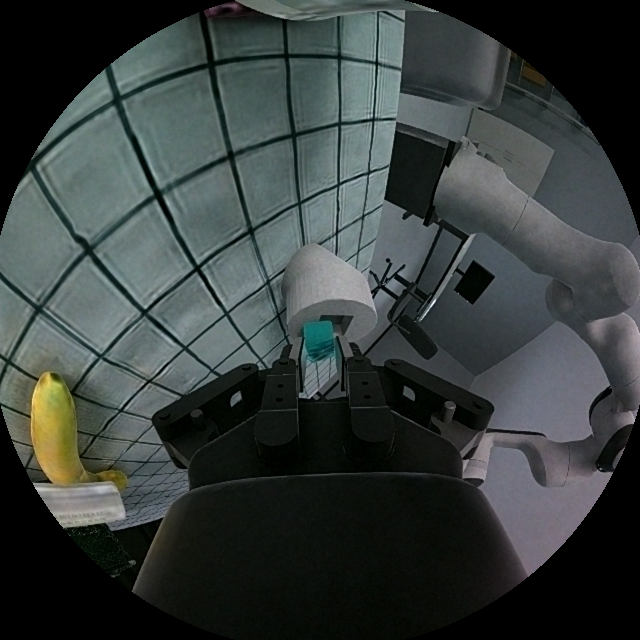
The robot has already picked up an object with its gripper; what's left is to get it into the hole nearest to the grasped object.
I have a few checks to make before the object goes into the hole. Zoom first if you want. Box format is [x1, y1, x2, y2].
[270, 290, 370, 390]
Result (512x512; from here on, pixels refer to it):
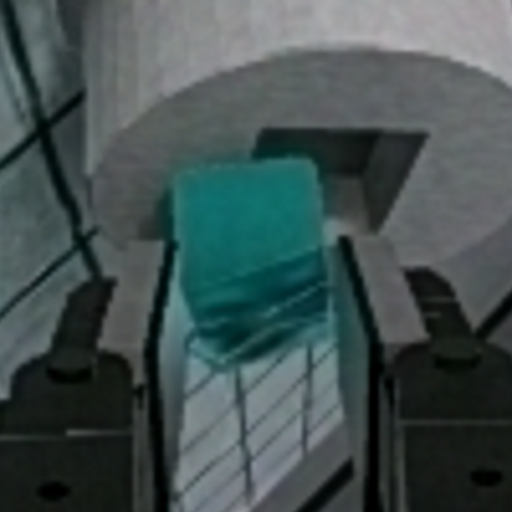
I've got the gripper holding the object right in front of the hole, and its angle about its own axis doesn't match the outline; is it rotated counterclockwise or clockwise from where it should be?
It's rotated 16° counterclockwise from where it should be.
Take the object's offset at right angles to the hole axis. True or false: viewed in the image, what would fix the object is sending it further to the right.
True
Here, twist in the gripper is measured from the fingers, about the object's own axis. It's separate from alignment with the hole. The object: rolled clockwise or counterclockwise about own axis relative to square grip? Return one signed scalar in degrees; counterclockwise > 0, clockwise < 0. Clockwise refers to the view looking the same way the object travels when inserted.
5
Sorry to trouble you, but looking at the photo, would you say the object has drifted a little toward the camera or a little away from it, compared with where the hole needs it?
away
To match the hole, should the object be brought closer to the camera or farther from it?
Closer
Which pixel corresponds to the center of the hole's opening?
[321, 191]
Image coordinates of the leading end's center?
[253, 213]
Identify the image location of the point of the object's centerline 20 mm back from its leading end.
[264, 336]
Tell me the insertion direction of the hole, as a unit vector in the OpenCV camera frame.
[-0.09, -0.83, 0.55]
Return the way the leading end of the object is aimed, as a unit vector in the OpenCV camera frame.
[-0.08, -0.82, 0.56]
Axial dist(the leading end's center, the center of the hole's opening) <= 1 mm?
Yes
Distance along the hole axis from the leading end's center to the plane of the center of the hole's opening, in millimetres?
0.4 mm
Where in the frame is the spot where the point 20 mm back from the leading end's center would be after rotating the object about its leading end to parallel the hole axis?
[266, 337]
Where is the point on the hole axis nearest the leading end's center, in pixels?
[322, 193]
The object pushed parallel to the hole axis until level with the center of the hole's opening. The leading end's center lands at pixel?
[253, 211]
